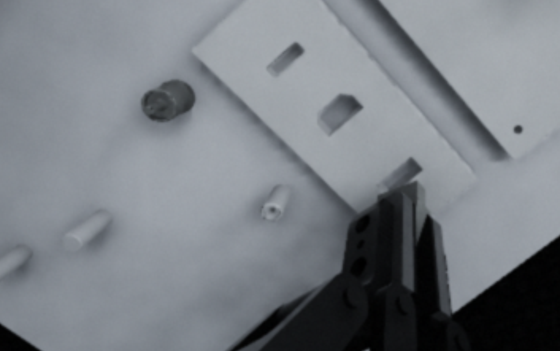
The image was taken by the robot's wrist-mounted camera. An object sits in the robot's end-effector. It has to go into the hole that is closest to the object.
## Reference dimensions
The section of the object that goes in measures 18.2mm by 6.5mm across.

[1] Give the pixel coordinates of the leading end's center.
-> [401, 192]

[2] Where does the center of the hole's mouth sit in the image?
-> [399, 177]

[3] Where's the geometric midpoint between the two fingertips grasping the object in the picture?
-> [399, 233]

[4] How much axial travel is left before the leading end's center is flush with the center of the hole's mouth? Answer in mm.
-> 10 mm

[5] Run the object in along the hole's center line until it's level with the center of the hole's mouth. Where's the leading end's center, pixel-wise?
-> [400, 181]

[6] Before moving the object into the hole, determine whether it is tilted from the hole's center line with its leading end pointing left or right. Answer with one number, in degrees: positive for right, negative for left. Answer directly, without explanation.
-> +6

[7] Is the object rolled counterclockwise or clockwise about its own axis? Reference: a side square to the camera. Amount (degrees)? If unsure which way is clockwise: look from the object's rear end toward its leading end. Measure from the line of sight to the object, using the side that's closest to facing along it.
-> Counterclockwise, 33°

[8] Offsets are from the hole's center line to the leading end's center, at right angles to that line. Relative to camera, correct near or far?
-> Near

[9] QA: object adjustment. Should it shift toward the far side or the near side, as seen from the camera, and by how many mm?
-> Near side, 2 mm

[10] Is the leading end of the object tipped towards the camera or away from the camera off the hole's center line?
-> Towards

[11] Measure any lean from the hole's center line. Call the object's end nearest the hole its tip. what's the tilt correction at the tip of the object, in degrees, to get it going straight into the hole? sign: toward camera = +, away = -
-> -20°

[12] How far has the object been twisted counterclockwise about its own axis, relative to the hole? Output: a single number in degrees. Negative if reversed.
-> -10

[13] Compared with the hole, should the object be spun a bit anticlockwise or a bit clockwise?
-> anticlockwise

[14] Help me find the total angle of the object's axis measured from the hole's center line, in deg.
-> 21°
